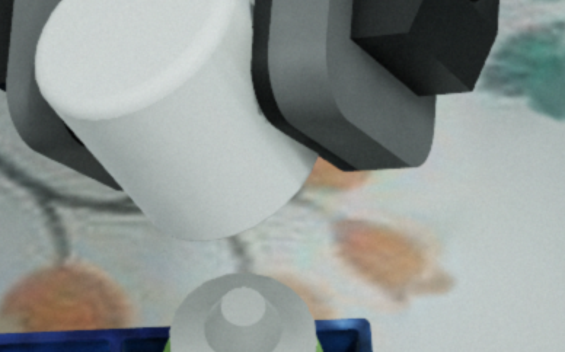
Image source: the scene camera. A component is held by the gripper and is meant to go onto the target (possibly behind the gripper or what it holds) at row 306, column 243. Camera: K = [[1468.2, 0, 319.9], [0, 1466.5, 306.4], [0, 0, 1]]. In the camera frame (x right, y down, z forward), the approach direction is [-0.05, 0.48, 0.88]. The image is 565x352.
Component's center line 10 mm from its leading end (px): [177, 86]
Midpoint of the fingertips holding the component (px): [227, 72]
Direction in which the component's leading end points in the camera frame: [0.40, 0.52, 0.76]
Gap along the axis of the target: 21.4 mm
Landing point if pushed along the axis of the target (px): [232, 279]

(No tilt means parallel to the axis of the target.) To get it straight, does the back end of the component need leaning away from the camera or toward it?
Toward the camera

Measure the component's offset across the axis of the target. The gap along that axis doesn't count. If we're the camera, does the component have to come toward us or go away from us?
toward us

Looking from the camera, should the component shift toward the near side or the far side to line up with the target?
Near side

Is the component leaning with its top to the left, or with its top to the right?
Top to the left

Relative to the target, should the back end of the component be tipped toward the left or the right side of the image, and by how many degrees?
Toward the right side, 26.0 degrees
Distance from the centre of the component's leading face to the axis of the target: 3.3 mm
